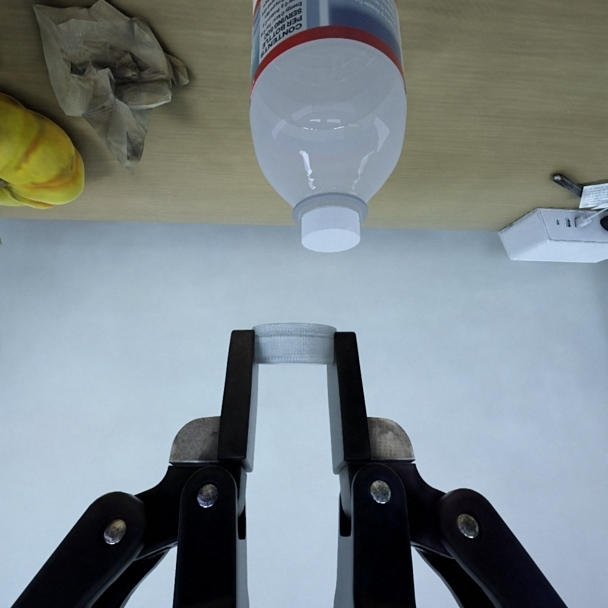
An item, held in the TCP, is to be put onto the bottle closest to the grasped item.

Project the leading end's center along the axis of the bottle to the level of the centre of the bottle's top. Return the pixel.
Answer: x=293, y=233
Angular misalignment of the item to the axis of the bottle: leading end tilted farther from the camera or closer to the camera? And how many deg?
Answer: 1° closer
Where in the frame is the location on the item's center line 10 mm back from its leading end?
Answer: x=294, y=359
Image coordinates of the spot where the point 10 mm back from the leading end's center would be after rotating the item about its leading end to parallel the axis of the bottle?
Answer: x=294, y=359
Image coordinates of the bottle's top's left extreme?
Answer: x=301, y=242
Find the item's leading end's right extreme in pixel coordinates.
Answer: x=336, y=328
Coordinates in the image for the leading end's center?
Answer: x=294, y=328
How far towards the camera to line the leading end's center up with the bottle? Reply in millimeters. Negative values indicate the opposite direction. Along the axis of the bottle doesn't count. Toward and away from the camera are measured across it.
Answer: -8.5
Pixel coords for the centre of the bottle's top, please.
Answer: x=330, y=241
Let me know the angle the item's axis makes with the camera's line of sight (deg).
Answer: 82
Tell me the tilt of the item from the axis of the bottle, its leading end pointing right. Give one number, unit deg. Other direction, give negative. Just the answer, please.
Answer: 1
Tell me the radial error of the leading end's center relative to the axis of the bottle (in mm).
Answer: 15.9
